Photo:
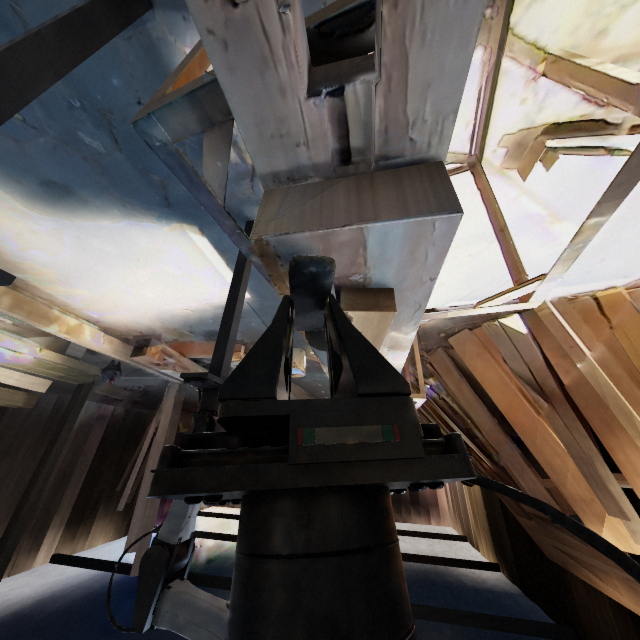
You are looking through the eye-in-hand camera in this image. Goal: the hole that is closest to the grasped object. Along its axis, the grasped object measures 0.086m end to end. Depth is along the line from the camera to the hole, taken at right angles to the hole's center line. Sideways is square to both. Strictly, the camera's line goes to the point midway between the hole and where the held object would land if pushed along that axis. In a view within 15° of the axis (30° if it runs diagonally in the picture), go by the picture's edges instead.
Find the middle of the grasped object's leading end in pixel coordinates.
(308, 330)

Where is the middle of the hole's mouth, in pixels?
(327, 328)

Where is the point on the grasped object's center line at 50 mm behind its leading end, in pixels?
(310, 295)

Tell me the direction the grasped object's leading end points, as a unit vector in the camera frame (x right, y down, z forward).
[-0.07, 0.46, 0.89]

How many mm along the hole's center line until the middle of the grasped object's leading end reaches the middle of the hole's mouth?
3.9 mm

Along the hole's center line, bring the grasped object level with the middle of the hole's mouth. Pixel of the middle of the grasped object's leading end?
(309, 332)

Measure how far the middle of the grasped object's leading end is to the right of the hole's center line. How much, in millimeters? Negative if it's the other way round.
-14.7

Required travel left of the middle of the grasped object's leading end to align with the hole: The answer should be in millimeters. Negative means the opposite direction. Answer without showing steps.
-14.7

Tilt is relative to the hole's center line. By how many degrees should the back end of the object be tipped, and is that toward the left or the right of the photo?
15°, toward the left.

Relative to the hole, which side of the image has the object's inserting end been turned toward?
Left

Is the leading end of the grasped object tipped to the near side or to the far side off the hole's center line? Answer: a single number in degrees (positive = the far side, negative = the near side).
8
